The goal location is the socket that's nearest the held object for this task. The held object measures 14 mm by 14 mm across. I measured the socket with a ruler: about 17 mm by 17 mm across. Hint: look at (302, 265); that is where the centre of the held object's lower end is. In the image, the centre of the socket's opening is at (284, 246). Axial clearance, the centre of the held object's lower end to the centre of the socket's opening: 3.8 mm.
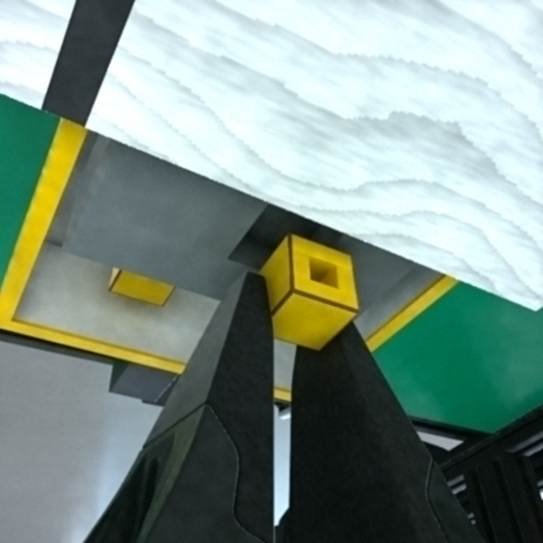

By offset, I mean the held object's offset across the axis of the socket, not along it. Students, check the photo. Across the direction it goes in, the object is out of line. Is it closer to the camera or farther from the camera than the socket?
Farther
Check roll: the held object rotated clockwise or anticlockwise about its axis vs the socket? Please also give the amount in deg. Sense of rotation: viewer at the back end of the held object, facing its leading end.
Anticlockwise, 2°
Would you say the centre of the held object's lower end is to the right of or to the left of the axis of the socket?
Right
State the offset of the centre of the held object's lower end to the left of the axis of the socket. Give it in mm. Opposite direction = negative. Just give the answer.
-3.3
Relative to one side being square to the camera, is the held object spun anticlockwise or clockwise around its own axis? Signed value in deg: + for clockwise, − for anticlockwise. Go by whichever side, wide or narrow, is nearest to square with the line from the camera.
+33
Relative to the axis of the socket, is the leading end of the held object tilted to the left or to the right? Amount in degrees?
Right, 1°
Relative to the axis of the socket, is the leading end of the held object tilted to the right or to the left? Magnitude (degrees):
Right, 1°
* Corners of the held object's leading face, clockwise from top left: (288, 231), (352, 254), (315, 295), (254, 275)
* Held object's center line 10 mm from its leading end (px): (305, 305)
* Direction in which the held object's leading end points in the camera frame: [-0.02, -0.75, 0.66]
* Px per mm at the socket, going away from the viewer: 3.5
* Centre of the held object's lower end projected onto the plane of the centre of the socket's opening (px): (301, 251)
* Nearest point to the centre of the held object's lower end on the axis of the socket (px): (285, 260)
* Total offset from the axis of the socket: 3.7 mm
